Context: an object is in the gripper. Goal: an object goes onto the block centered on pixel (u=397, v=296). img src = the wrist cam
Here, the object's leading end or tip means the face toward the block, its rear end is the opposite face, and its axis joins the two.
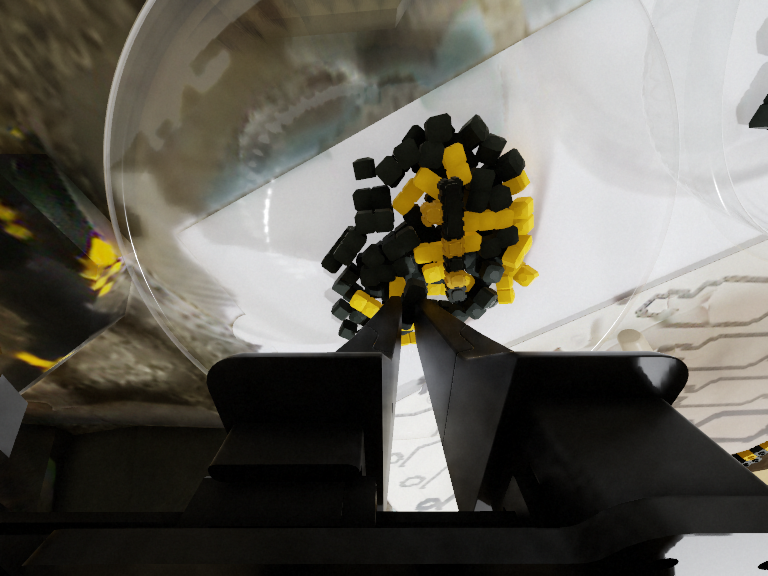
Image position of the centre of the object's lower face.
[408, 300]
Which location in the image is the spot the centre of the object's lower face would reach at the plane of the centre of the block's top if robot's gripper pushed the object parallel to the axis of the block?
[407, 295]
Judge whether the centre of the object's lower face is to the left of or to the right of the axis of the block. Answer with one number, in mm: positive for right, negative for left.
+4.9
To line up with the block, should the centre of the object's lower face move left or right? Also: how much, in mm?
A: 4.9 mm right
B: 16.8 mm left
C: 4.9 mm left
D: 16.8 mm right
C
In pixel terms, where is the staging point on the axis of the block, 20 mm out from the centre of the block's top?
[399, 320]
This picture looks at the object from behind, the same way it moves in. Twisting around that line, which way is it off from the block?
Clockwise.
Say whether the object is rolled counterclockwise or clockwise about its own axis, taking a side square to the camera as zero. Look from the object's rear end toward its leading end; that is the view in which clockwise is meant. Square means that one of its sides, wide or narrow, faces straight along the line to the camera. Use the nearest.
clockwise
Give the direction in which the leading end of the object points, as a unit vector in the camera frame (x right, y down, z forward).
[0.00, -0.49, 0.87]
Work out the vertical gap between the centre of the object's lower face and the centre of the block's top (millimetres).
5.0
